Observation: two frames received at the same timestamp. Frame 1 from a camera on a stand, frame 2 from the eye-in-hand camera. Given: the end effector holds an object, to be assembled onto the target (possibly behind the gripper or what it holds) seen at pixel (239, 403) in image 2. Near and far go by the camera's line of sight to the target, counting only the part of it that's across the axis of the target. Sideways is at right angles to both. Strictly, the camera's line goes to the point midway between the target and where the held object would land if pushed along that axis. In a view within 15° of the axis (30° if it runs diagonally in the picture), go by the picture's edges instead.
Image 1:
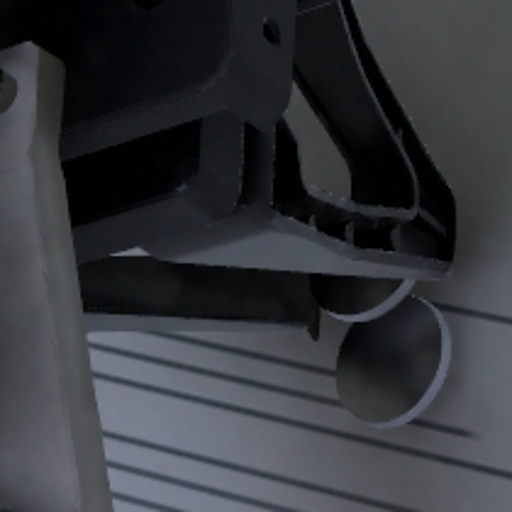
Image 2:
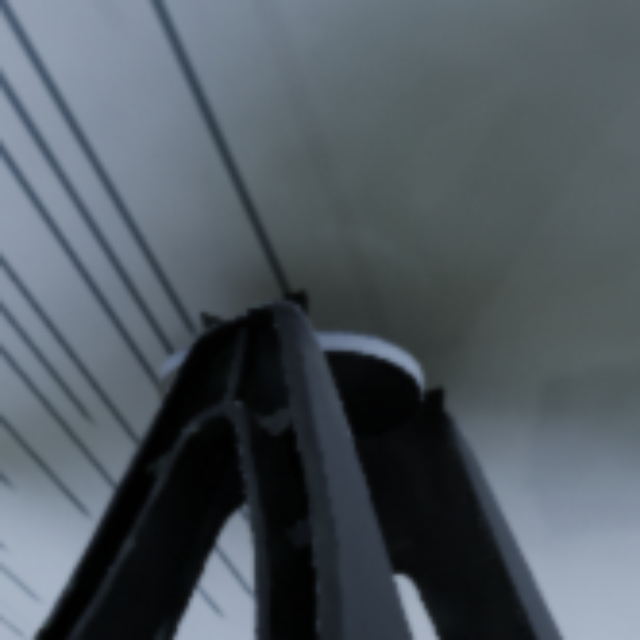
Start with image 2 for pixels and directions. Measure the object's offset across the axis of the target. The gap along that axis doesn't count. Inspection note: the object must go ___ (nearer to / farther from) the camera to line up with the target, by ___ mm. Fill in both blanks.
Farther from, 11.6 mm

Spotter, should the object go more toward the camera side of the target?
No

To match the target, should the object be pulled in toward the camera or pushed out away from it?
Pushed out

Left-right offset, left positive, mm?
-10.0 mm

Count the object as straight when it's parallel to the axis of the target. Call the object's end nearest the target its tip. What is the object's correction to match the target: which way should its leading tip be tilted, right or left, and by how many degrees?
Right, 6 degrees

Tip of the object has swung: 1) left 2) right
1

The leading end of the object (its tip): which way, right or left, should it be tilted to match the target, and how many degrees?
Right, 6°
